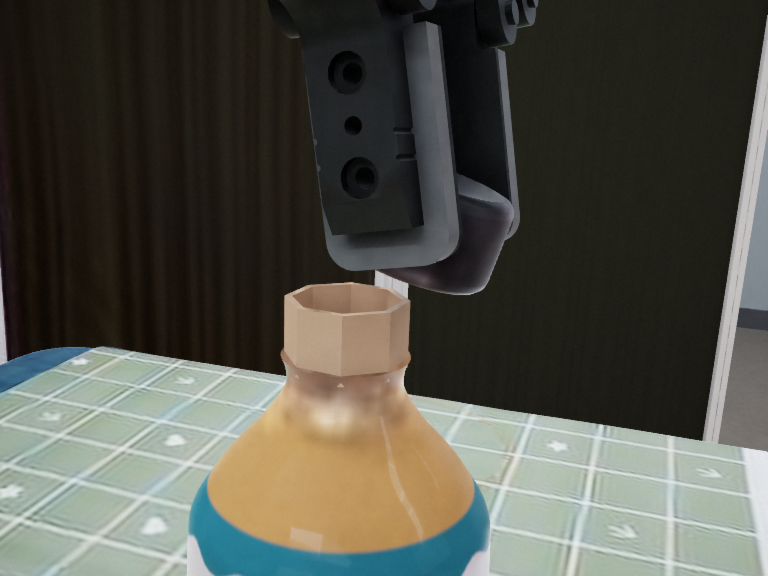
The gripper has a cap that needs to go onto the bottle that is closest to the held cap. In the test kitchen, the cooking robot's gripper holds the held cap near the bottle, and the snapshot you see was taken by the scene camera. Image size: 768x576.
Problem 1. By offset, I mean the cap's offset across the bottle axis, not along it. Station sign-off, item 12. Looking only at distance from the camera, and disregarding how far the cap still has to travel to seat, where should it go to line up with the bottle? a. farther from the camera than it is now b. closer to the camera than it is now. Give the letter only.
a
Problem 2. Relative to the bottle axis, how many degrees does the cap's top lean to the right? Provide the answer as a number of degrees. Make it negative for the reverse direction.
16
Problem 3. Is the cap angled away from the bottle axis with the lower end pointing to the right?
No
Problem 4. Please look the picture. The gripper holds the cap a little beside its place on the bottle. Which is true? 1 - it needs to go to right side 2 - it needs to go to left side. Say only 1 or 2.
2
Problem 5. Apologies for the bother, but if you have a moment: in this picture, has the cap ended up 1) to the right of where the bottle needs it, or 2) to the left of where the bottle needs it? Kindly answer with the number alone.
1
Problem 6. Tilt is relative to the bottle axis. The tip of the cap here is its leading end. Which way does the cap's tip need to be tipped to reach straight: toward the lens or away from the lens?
Toward the lens, by 2°.
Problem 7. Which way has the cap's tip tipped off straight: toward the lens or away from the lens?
Away from the lens, by 2°.
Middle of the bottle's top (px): (347, 297)
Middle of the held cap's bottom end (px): (409, 264)
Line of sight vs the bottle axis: 74°
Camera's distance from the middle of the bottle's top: 16.7 cm
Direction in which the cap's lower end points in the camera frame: [-0.32, 0.91, 0.28]
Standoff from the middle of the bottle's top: 8 mm
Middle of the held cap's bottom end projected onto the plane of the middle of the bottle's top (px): (407, 307)
